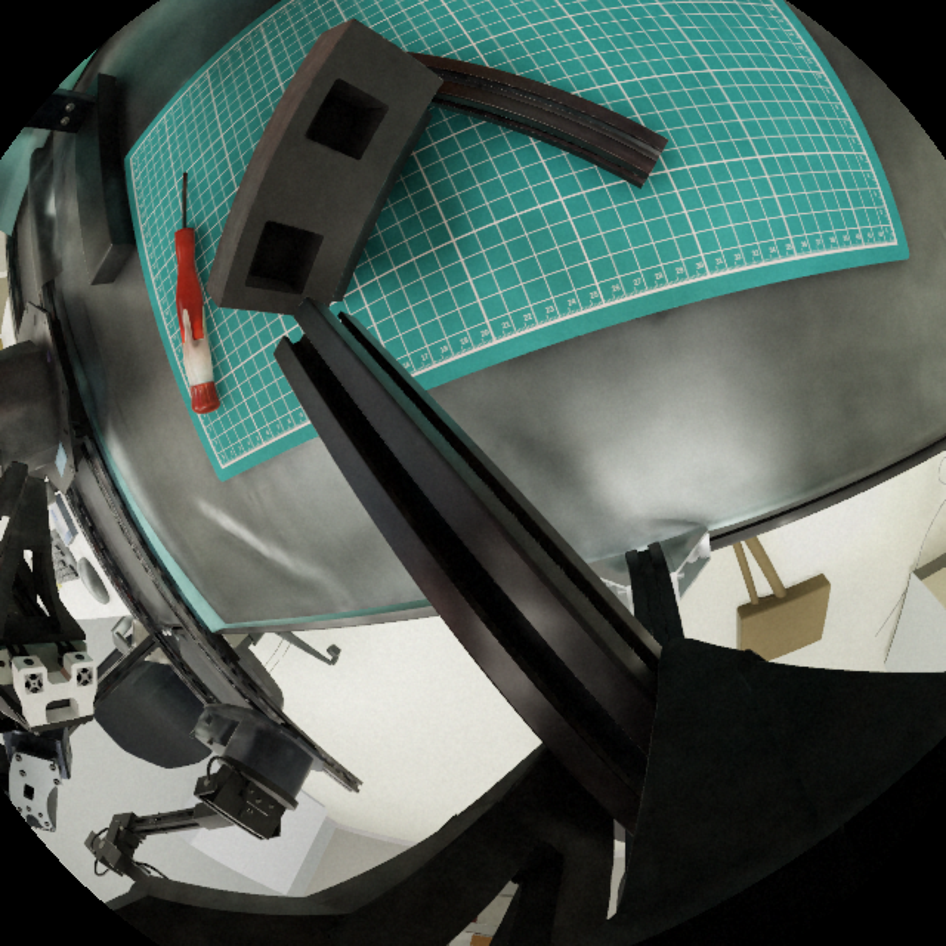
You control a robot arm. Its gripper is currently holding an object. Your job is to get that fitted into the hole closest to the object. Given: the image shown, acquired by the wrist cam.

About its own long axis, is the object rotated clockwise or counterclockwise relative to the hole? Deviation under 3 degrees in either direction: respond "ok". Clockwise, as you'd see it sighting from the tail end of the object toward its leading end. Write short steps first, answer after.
Across its leading end, its midline runs from (299,363) to (332,307)
Matched to the hole, that would run from (304,364) to (327,305)
So it's rolled about 10° clockwise
Answer: Clockwise

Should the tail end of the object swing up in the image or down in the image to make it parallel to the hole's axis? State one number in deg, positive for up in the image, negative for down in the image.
2

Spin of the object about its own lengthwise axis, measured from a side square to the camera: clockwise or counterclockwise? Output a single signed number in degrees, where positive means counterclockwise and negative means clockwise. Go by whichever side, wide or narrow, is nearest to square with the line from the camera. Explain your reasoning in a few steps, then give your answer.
Across its leading end, its midline runs from (299,363) to (332,307)
Square to the camera, that would run from (288,357) to (342,315)
So it's rolled about 27° counterclockwise
Answer: 27

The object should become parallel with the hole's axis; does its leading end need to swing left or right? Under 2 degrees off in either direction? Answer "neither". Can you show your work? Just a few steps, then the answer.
Leading end at (315,336)
50 mm back along its center line: (398,444)
If it were straight, that would be at (418,428)
The difference has a component of 23.7 px left
At about 4.42 px/mm, that's 23.7 / 4.42 = 5.4 mm
Its tail end leans asin(5.4 / 50) = 6° that way, so its leading end points right
Answer: Left

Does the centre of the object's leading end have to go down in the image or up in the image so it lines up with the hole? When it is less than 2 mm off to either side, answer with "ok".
Up

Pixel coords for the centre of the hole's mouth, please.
(284,259)

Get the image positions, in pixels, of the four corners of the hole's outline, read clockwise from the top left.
(266,219), (324,235), (301,295), (244,286)

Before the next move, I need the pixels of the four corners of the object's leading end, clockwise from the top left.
(305,295), (357,318), (324,371), (271,356)

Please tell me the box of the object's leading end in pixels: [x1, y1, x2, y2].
[271, 295, 357, 371]

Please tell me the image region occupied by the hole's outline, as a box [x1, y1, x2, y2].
[244, 219, 324, 295]

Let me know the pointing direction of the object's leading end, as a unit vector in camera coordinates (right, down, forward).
[-0.60, -0.68, 0.41]

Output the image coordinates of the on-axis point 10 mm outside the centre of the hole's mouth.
(295,266)

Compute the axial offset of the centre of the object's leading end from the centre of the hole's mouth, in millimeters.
26.8 mm

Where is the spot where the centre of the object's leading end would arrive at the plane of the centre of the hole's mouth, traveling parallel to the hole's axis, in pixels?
(283,307)
